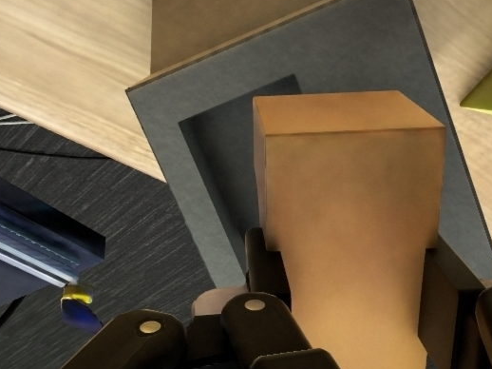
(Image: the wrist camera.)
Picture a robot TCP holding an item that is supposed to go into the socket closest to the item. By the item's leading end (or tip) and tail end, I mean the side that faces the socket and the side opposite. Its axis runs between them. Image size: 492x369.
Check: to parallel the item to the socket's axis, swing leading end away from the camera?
yes

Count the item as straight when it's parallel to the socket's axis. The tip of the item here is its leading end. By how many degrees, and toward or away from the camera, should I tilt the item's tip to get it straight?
5 degrees, away from the camera.

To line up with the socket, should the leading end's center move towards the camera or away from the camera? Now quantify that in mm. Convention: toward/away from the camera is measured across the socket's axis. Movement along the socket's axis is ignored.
away, 3.3 mm

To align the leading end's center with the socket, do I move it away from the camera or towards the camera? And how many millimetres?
away, 3.3 mm

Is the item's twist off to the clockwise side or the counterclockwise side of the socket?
clockwise

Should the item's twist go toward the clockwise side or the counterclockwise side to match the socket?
counterclockwise

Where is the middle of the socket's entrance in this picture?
(280, 209)

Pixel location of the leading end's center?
(321, 228)

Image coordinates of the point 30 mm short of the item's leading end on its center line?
(342, 277)

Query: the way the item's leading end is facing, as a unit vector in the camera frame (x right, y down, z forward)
[-0.04, -0.38, 0.92]

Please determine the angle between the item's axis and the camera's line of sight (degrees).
25°

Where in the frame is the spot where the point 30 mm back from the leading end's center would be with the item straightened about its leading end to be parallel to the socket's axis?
(329, 268)

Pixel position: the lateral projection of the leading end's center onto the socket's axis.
(280, 243)

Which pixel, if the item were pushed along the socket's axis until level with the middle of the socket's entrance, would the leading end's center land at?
(315, 196)
